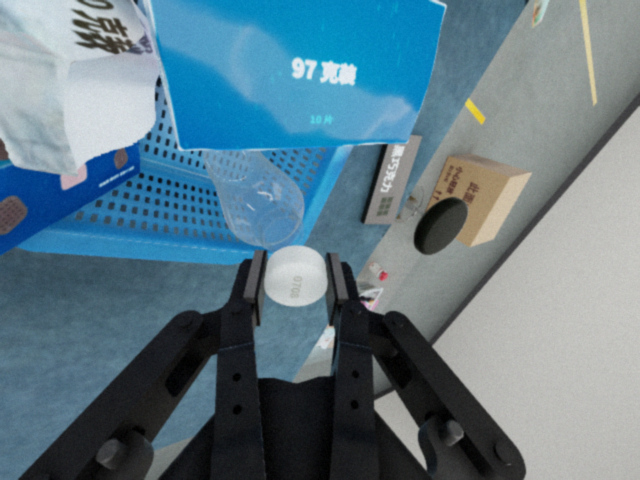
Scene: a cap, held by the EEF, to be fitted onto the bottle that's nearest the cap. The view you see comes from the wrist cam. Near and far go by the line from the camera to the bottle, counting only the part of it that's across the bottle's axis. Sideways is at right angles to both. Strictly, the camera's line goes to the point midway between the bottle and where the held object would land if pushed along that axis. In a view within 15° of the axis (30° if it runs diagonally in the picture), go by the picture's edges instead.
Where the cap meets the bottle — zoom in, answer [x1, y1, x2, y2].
[230, 170, 370, 310]
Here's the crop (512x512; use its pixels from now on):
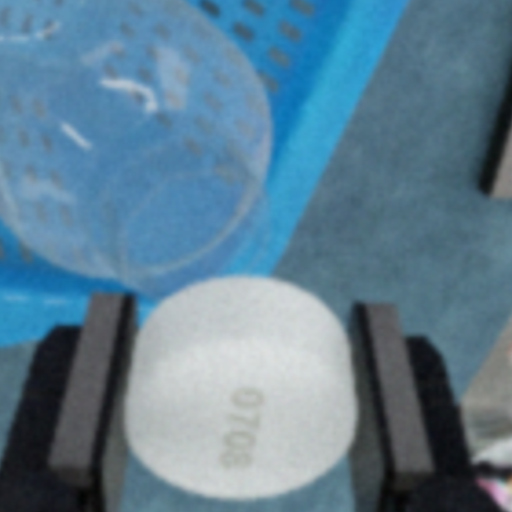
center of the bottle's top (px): [198, 239]
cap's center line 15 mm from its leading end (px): [241, 422]
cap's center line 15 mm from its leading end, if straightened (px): [281, 414]
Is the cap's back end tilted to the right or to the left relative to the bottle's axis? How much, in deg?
left, 22°
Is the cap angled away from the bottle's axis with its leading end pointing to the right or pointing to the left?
right
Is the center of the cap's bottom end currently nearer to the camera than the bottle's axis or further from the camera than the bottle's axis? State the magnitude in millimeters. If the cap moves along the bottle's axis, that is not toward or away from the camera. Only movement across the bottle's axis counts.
further, 9.5 mm
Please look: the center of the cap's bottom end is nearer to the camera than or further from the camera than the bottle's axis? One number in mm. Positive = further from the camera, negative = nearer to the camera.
9.5
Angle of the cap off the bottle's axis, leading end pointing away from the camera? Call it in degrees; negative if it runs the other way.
10
